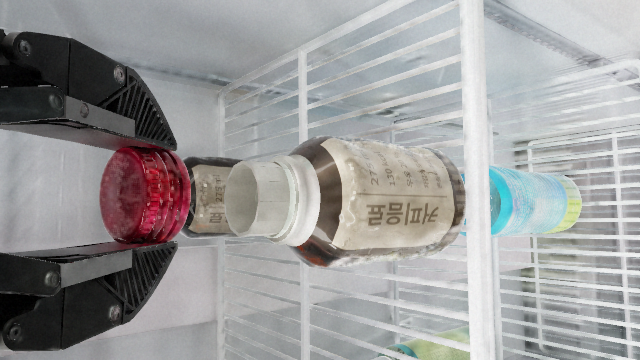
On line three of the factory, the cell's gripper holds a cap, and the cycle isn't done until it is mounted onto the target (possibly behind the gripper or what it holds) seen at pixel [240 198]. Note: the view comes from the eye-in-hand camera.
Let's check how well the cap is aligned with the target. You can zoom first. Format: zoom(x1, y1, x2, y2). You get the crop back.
zoom(50, 70, 300, 320)
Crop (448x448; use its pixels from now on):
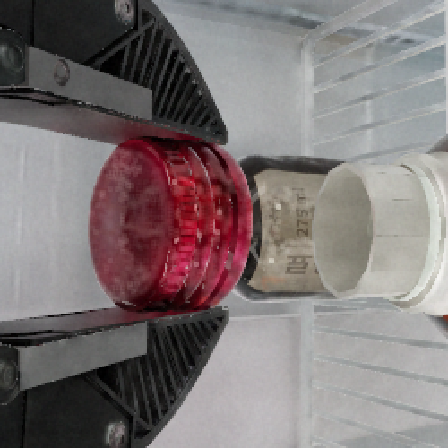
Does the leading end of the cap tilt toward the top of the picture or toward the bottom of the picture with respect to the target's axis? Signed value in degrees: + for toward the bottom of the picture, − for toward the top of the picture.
0
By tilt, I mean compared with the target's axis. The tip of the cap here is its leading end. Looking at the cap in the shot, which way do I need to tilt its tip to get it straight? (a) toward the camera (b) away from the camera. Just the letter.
a
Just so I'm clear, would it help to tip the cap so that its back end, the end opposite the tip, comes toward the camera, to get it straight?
No
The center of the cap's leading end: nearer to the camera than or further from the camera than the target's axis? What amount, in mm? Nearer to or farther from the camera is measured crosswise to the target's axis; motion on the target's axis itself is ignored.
9.8 mm further
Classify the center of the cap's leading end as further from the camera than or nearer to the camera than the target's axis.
further
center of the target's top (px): (341, 230)
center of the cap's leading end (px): (206, 225)
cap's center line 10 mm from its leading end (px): (165, 224)
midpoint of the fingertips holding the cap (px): (177, 225)
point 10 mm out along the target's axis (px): (303, 229)
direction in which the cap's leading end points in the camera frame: [0.61, 0.05, 0.79]
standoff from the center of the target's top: 29.5 mm
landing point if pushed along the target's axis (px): (323, 227)
